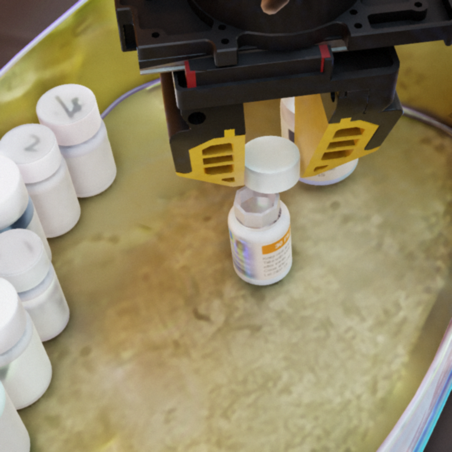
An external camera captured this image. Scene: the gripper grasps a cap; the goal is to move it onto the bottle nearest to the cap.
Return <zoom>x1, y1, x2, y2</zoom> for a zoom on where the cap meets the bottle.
<zoom>200, 130, 340, 270</zoom>
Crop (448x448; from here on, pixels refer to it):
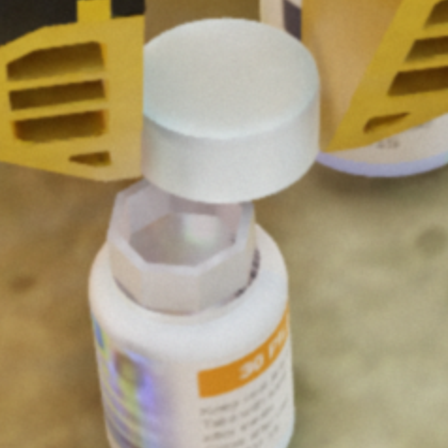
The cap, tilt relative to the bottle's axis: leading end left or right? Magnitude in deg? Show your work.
Leading end at (224, 143)
10 mm back along its center line: (222, 81)
If it were straight, that would be at (220, 87)
The difference has a component of 3.2 px right
At about 8.11 px/mm, that's 3.2 / 8.11 = 0.4 mm
Its back end leans asin(0.4 / 10) = 2° that way, so its leading end points left
So: 2° left
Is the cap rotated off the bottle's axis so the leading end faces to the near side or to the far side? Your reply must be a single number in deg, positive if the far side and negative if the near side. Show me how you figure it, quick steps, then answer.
If it were straight, the cap would be seen about 43° from end-on
It's seen about 50° from end-on
Its back end leans 50 - 43 = 7° to the far side, so its leading end points to the near side
So: -7
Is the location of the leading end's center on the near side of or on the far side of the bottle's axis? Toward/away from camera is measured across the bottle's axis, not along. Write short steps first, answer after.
Leading end at (224, 143), bottle at (181, 221)
Gap along the axis ≈ 5.1 mm
Pushed straight on, it lands at (226, 170)
Its miss has a component of 46.4 px to the far side
Scale that way ≈ 5.85 px/mm
Offset = 46.4 / 5.85 = 7.9 mm
So: far side
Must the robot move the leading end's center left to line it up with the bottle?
yes
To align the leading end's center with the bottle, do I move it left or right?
left
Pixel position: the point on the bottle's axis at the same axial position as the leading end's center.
(179, 193)
